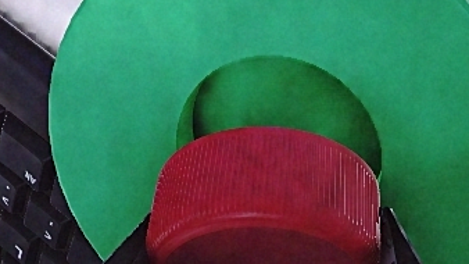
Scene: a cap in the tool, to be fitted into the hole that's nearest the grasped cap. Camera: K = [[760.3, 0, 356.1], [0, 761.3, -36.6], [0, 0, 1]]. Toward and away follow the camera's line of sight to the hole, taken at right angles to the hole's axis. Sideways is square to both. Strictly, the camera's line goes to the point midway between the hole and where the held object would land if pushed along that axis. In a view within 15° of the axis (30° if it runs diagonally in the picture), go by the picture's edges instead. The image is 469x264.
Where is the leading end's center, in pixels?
(269, 196)

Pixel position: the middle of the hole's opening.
(277, 154)

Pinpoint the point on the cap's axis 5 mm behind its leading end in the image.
(266, 228)

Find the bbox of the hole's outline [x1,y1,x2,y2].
[176, 55, 381, 247]

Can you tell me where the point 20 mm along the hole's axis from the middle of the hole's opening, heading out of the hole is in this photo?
(239, 227)

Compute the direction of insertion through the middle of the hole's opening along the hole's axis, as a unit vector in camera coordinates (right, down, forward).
[0.15, -0.24, 0.96]

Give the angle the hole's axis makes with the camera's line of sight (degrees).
31.7

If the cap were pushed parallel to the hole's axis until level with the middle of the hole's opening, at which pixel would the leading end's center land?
(292, 147)

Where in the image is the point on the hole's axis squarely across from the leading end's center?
(251, 204)

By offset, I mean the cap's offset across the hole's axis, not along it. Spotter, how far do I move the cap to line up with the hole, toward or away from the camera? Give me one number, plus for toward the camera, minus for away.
-2.5 mm

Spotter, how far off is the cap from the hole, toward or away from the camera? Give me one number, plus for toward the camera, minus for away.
+2.5 mm

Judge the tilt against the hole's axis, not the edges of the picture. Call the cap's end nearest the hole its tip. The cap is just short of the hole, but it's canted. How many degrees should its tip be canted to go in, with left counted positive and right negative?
-18.7°

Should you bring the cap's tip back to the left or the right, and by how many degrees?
The right, 18.7°

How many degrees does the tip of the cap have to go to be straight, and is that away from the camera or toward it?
20.2°, away from the camera

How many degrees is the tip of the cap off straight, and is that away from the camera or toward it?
20.2°, toward the camera
